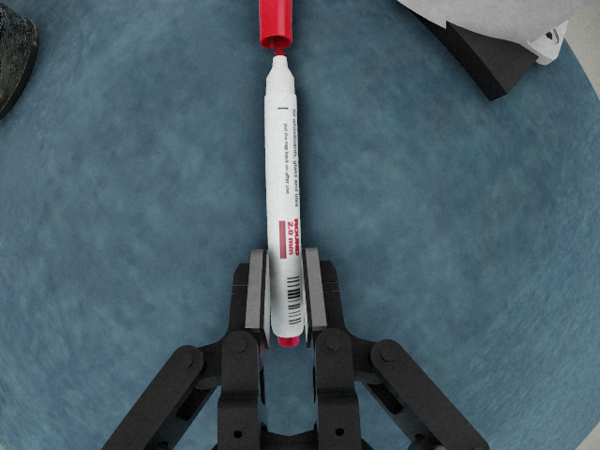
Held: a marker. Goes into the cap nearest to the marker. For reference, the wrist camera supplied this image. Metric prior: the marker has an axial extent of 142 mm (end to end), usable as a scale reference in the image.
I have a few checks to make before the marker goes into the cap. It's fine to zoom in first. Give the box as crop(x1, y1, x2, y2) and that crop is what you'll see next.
crop(220, 20, 320, 120)
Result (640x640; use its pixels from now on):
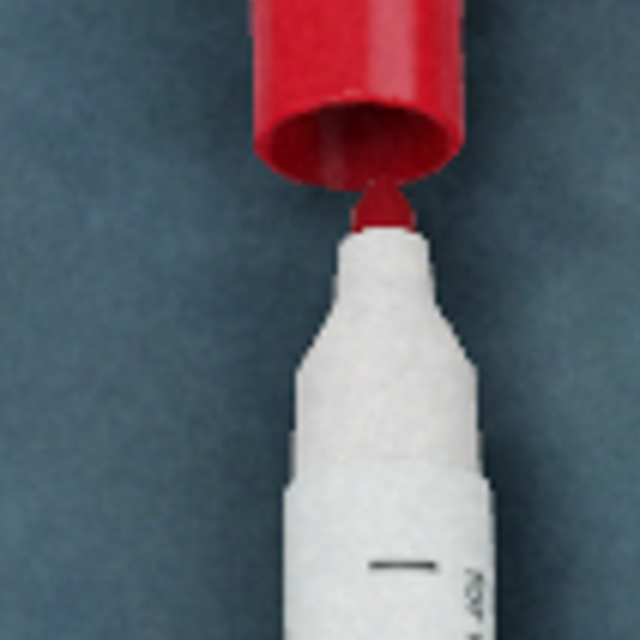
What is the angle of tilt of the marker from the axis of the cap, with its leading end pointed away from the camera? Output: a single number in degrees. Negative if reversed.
1
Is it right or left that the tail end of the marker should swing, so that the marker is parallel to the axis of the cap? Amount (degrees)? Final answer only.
1 degree right
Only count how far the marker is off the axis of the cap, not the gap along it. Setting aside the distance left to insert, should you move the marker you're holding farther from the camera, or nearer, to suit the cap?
Nearer
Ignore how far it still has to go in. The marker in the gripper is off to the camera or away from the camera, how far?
Away from the camera, 1.5 mm.
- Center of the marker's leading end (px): [382, 180]
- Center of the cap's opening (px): [358, 146]
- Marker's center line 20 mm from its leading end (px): [386, 415]
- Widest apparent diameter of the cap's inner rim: 181 px
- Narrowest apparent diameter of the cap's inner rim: 82 px
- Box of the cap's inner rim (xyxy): [267, 103, 449, 185]
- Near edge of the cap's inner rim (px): [357, 103]
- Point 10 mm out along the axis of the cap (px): [360, 260]
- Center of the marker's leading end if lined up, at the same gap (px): [359, 172]
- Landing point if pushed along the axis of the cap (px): [382, 154]
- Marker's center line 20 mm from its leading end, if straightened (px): [389, 417]
